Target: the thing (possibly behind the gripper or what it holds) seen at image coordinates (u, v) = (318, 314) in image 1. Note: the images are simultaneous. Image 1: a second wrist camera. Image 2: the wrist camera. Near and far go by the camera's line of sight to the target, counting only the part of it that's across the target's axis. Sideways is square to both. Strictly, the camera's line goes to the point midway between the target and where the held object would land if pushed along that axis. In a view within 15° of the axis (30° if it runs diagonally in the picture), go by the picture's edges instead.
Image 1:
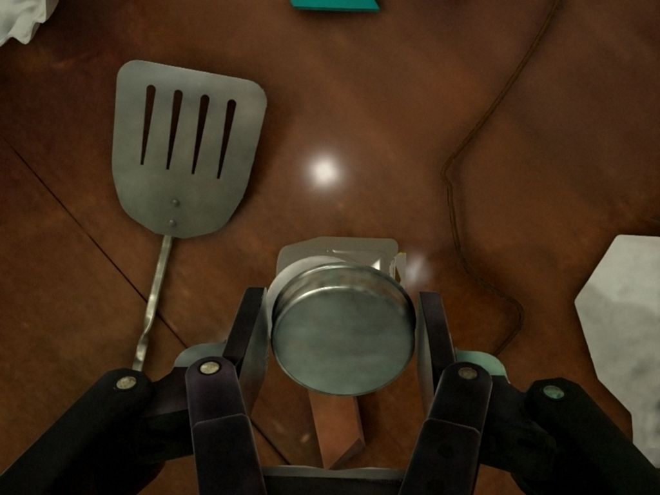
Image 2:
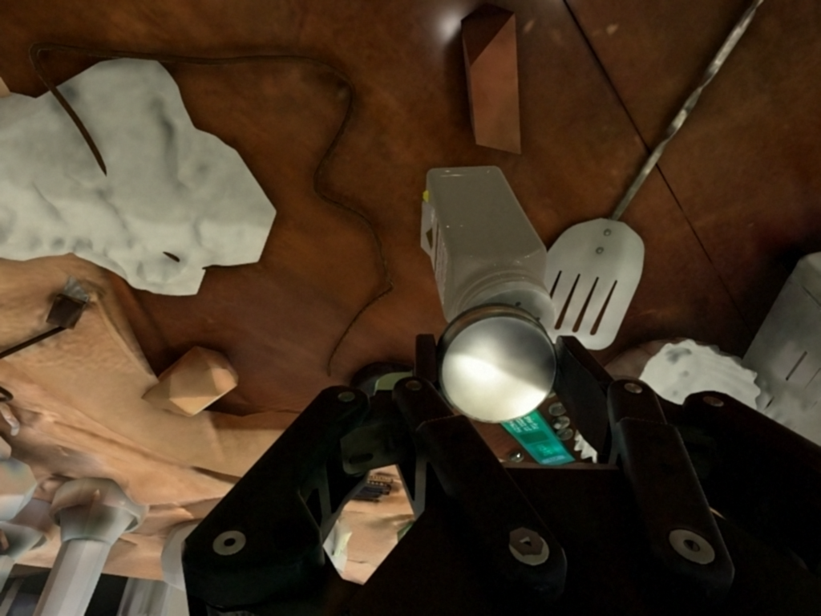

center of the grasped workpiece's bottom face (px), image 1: x=343, y=321
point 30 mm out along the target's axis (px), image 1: x=299, y=332
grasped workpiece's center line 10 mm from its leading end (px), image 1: x=342, y=342
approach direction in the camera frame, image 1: [0.17, -0.07, 0.98]
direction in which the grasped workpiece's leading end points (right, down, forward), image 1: [0.04, -0.52, 0.85]
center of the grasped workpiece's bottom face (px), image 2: x=492, y=358
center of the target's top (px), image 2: x=509, y=326
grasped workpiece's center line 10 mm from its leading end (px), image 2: x=497, y=369
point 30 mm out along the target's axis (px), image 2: x=532, y=385
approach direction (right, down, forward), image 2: [-0.12, -0.68, 0.72]
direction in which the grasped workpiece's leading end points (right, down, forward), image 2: [0.01, -0.27, 0.96]
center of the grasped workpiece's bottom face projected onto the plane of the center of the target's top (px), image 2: x=483, y=330
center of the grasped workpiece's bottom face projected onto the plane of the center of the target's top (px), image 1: x=350, y=312
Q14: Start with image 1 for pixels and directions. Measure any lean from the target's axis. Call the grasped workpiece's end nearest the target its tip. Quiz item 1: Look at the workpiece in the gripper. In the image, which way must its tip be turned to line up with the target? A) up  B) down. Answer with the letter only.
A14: B
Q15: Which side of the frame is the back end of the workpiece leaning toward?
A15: Right
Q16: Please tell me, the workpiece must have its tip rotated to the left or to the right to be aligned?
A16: To the right.
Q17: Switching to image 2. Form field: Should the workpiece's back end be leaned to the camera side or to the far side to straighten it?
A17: The back end should be leaned 28° to the far side.
